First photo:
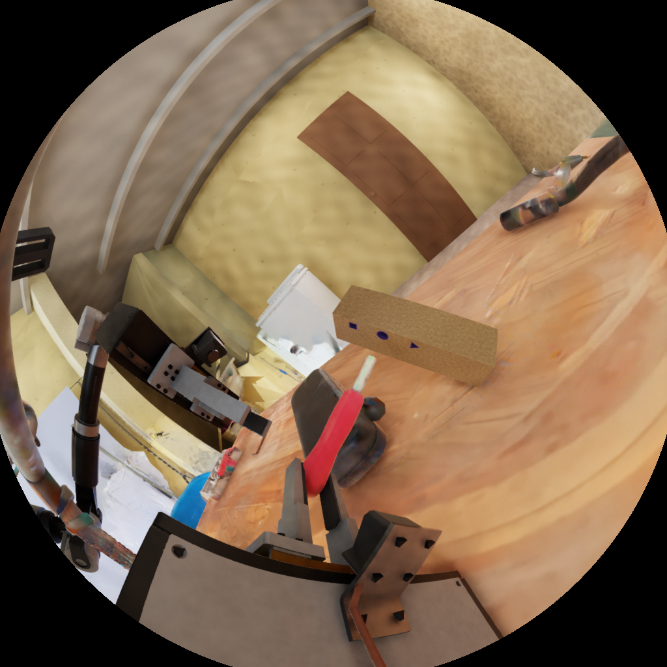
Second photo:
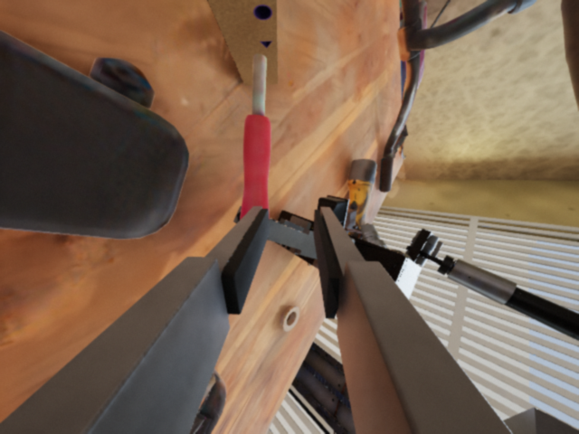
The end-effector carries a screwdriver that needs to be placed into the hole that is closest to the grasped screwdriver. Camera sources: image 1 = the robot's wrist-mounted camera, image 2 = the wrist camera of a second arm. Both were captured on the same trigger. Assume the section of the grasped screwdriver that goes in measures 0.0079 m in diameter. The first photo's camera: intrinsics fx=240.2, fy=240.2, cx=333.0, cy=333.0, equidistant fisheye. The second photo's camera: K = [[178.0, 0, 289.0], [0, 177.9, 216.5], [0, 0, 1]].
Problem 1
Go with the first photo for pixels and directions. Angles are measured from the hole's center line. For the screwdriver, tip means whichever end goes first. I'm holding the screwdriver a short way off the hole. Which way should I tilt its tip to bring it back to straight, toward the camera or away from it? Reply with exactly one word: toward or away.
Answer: away
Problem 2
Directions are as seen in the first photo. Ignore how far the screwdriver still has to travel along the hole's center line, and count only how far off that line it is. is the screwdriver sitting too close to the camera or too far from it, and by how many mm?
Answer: too far from the camera, 3.8 mm
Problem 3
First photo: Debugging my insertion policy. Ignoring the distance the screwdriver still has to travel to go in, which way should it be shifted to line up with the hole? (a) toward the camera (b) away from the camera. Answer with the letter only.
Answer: a
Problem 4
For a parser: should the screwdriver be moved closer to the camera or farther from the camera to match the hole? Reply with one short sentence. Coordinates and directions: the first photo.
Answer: It should be moved closer to the camera.
